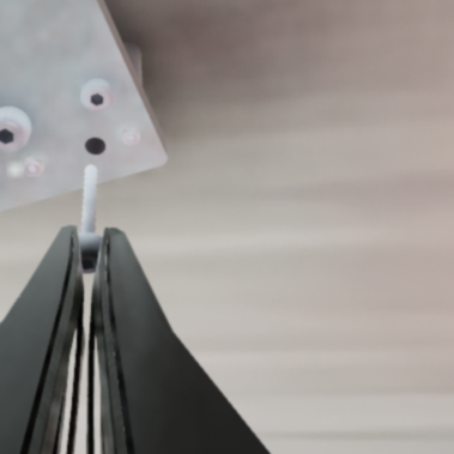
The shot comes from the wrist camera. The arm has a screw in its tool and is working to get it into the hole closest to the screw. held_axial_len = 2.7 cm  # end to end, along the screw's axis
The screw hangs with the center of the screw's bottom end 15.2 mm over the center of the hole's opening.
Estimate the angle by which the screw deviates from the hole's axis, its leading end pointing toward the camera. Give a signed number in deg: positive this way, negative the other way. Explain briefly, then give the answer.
If it were straight, the screw would be seen about 40° from end-on
It's seen about 45° from end-on
Its tail end leans 45 - 40 = 5° away from the camera, so its leading end points toward the camera
Final answer: 5
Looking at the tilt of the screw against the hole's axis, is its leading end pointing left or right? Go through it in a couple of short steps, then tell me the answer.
Leading end at [91, 168]
20 mm back along its center line: [88, 234]
If it were straight, that would be at [83, 228]
The difference has a component of 5.4 px right
At about 4.54 px/mm, that's 5.4 / 4.54 = 1.2 mm
Its tail end leans asin(1.2 / 20) = 3° that way, so its leading end points left
Final answer: left
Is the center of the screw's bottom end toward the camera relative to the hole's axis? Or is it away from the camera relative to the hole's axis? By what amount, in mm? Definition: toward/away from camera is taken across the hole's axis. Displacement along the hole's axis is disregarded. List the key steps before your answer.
Leading end at [91, 168], hole at [95, 146]
Gap along the axis ≈ 15.2 mm
Pushed straight in, it lands at [95, 134]
Its miss has a component of 12.0 px toward the camera
Scale that way ≈ 2.81 px/mm
Offset = 12.0 / 2.81 = 4.3 mm
Final answer: toward, 4.3 mm
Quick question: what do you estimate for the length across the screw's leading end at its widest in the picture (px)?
13 px
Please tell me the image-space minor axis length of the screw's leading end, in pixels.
9 px
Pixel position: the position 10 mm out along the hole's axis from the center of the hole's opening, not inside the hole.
[92, 168]
